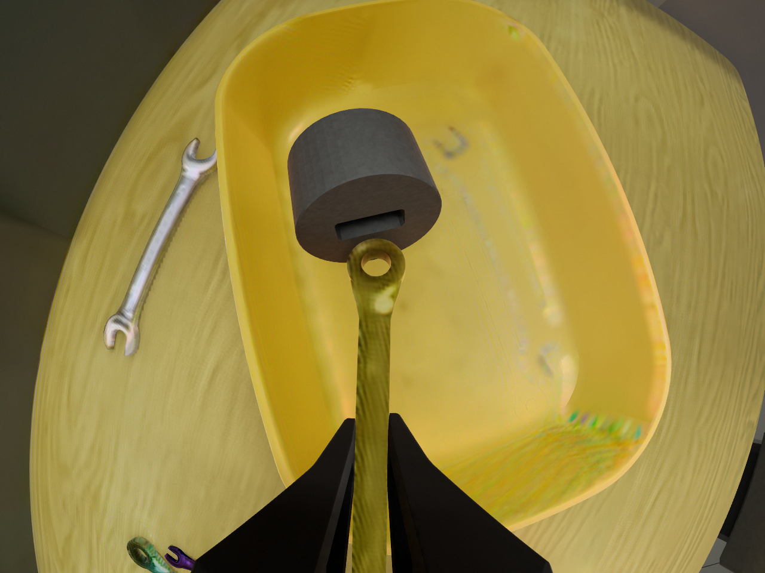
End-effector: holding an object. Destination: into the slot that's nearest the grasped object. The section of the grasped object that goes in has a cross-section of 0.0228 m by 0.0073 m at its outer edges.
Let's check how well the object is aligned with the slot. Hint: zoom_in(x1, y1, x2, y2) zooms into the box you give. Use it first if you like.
zoom_in(230, 160, 540, 470)
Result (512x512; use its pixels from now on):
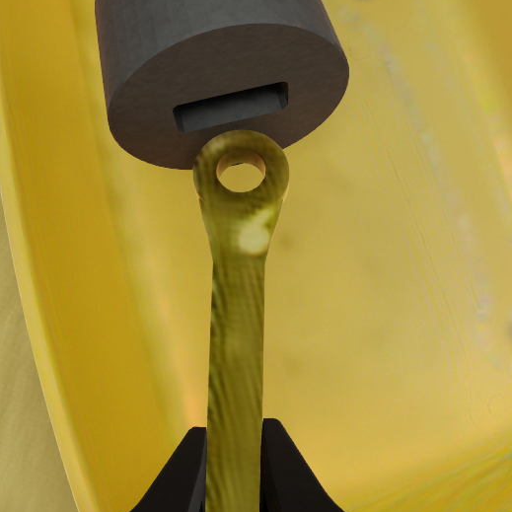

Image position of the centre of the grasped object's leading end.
(242, 135)

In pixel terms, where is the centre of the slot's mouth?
(232, 107)

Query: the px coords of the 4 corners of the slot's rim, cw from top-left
(171, 106), (288, 80), (287, 109), (179, 134)

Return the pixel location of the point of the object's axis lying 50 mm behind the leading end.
(237, 338)

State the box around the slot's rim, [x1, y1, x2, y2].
[171, 80, 288, 134]

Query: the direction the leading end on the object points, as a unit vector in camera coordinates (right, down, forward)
[0.01, -0.91, 0.40]

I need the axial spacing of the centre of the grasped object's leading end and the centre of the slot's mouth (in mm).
4 mm

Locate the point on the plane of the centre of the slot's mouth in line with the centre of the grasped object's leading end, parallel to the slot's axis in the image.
(238, 121)

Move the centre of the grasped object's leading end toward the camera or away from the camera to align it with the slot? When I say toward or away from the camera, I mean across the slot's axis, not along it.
toward

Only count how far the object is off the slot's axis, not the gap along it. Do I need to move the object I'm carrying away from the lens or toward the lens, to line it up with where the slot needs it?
I need to move it toward the lens.

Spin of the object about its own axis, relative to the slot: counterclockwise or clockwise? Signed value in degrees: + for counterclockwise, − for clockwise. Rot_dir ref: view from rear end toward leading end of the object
-2

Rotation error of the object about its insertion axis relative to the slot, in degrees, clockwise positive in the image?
+2

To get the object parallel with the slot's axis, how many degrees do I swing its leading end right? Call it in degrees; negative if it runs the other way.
-14

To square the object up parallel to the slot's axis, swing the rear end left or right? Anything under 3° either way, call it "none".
right

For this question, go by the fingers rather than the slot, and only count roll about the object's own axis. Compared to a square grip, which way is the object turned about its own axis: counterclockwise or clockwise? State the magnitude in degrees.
counterclockwise, 3°

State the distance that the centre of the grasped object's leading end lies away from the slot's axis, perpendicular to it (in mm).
7 mm
